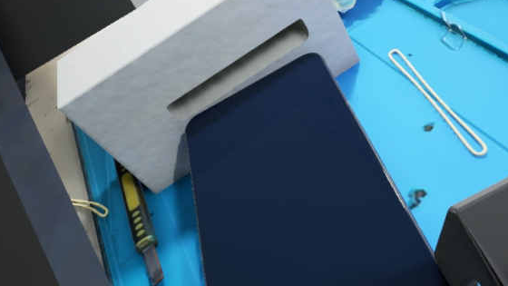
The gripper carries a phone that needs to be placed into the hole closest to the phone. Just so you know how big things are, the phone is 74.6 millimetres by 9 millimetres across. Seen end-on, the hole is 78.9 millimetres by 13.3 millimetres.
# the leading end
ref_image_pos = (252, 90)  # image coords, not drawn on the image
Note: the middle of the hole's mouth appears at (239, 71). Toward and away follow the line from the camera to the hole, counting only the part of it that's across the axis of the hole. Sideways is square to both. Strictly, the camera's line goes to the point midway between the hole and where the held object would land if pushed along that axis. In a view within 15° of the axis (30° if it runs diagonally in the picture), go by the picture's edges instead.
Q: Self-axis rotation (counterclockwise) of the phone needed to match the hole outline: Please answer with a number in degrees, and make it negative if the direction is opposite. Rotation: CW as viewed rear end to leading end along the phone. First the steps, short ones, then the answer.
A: Across its leading end, its midline runs from (193, 123) to (312, 55)
Matched to the hole, that would run from (193, 122) to (313, 56)
So it's rolled about 0°
So: 0
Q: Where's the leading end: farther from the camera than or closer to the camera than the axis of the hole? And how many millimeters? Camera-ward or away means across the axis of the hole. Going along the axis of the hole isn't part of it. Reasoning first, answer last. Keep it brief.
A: Leading end at (252, 90), hole at (239, 71)
Gap along the axis ≈ 10.1 mm
Pushed straight in, it lands at (245, 79)
Its miss has a component of 9.7 px farther from the camera
Scale that way ≈ 1.62 px/mm
Offset = 9.7 / 1.62 = 6.0 mm
So: farther, 6.0 mm
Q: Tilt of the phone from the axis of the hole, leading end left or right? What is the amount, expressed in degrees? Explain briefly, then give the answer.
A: Leading end at (252, 90)
50 mm back along its center line: (276, 162)
If it were straight, that would be at (290, 157)
The difference has a component of 15.1 px left
At about 2.47 px/mm, that's 15.1 / 2.47 = 6.1 mm
Its rear end leans asin(6.1 / 50) = 7° that way, so its leading end points right
So: right, 7°
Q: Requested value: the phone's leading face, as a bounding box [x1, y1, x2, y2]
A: [191, 51, 314, 125]
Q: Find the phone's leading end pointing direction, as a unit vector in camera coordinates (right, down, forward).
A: [-0.21, -0.59, 0.78]
